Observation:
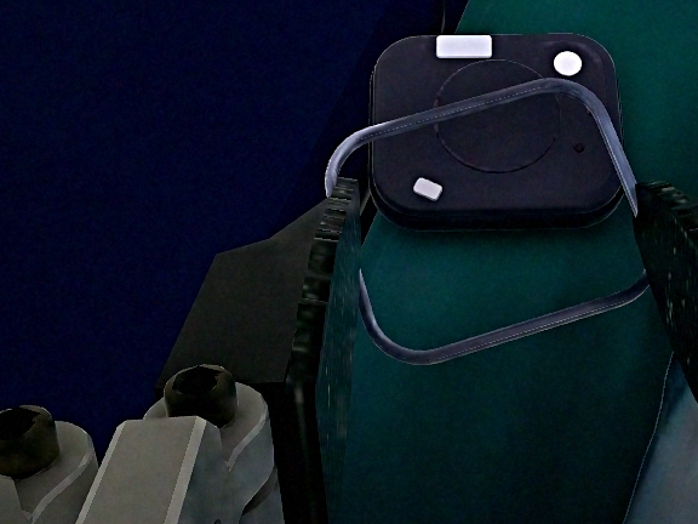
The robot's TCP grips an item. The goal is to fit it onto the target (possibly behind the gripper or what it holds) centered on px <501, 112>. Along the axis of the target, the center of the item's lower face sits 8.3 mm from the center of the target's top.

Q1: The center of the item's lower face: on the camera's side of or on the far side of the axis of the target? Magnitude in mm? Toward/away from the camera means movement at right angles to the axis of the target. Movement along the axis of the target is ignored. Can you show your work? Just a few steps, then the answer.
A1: Leading end at (489, 216), target at (501, 112)
Gap along the axis ≈ 8.3 mm
Pushed straight on, it lands at (487, 236)
Its miss has a component of 124.3 px towards the camera
Scale that way ≈ 5.78 px/mm
Offset = 124.3 / 5.78 = 21.5 mm
Final answer: camera's side, 21.5 mm
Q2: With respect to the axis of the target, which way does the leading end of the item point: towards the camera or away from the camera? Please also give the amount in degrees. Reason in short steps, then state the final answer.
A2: If it were straight, the item would be seen about 22° from end-on
It's seen about 20° from end-on
Its top leans 22 - 20 = 2° towards the camera, so its leading end points away from the camera
Final answer: away, 2 degrees
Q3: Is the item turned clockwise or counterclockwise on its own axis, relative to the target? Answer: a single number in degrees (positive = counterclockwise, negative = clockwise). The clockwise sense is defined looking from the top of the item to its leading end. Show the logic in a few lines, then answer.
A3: Across its leading end, its midline runs from (344, 259) to (629, 175)
Matched to the target, that would run from (340, 213) to (640, 219)
So it's rolled about 19° counterclockwise
Final answer: 19
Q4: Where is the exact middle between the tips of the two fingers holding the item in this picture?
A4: (494, 203)
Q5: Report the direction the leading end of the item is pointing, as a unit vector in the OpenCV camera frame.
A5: [0.01, 0.36, 0.93]
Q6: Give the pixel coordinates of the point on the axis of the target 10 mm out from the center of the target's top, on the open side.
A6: (504, 81)
